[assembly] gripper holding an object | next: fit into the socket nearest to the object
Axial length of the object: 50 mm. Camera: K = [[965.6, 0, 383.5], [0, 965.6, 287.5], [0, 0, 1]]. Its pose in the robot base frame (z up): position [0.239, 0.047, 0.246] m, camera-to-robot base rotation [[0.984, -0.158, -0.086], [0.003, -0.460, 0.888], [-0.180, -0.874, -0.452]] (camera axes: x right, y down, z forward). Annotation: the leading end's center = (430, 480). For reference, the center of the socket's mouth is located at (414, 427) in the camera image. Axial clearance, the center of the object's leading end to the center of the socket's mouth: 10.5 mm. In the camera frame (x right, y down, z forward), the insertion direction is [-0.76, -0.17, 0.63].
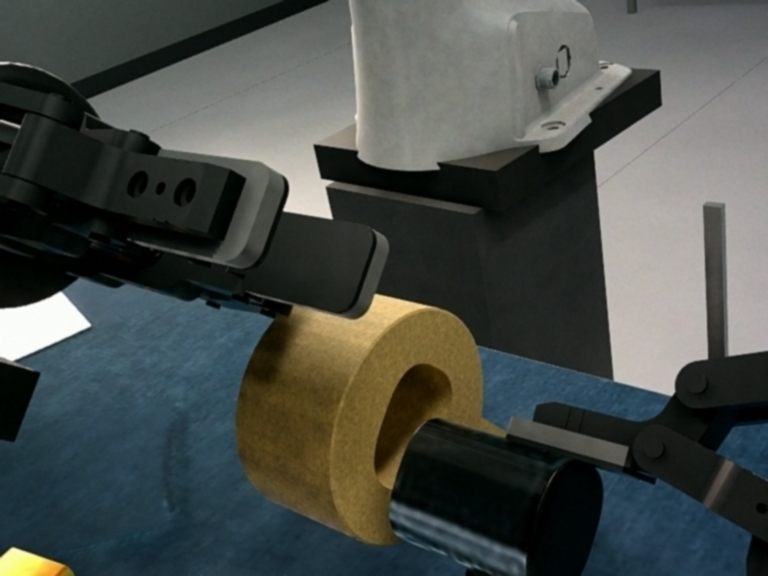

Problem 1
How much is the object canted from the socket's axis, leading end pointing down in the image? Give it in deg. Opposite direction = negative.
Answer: 1
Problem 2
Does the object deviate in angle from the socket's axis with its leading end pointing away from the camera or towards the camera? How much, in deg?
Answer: 6 degrees away
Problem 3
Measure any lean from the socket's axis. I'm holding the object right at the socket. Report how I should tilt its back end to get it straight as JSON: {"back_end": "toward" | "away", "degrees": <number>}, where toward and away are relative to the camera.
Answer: {"back_end": "away", "degrees": 6}
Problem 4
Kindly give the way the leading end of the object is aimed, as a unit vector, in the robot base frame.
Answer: [-0.73, 0.68, -0.08]
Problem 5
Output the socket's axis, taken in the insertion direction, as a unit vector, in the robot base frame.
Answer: [-0.78, 0.63, 0.00]
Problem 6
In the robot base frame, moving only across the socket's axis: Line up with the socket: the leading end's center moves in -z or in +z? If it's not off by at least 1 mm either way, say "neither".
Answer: +z
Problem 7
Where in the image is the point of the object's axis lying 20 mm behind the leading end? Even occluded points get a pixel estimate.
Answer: (481, 499)
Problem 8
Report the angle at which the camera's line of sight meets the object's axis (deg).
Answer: 51
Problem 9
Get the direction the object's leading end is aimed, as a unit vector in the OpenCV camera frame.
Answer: [-0.70, -0.12, 0.70]
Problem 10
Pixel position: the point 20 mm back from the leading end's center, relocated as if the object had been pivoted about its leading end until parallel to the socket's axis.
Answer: (485, 501)
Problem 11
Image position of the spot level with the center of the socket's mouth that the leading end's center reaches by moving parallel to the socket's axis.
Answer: (403, 470)
